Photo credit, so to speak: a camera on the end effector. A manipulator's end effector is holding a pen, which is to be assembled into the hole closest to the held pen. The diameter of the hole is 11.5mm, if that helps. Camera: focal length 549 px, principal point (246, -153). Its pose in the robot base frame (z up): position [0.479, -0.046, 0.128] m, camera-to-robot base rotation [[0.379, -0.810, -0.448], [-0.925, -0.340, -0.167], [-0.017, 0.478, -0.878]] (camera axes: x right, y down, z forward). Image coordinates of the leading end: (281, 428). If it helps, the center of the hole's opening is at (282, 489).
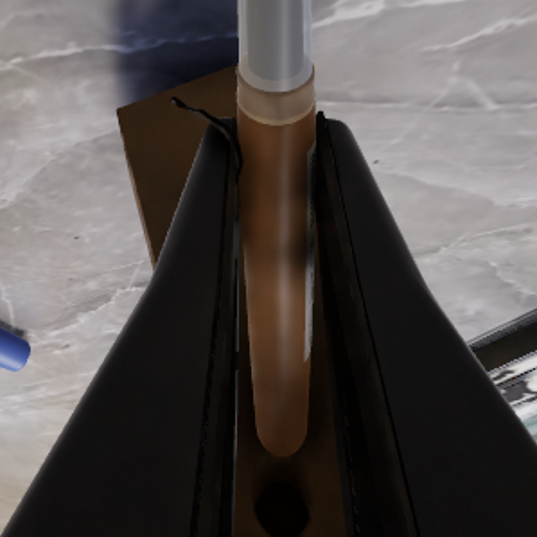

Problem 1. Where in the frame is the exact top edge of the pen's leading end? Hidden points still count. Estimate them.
(280, 397)
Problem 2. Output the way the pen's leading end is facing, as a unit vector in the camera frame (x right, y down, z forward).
[0.03, 0.96, 0.28]
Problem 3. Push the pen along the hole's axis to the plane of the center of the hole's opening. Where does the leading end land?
(281, 433)
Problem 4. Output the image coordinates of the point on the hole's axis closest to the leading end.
(282, 485)
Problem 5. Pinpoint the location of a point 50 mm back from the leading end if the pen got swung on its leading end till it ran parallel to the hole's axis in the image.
(284, 301)
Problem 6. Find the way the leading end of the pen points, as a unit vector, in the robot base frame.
[-0.89, -0.40, 0.21]
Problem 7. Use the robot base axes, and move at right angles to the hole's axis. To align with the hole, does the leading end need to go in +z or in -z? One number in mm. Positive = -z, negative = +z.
-7.2
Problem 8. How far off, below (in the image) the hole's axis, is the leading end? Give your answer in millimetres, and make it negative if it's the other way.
-7.2
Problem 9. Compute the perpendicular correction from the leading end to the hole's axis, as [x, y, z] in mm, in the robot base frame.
[0.0, 0.1, 7.2]
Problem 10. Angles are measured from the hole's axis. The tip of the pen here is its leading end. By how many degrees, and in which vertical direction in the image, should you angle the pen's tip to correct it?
12° up
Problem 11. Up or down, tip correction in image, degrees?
Up 12°
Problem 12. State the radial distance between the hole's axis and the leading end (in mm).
7.2 mm
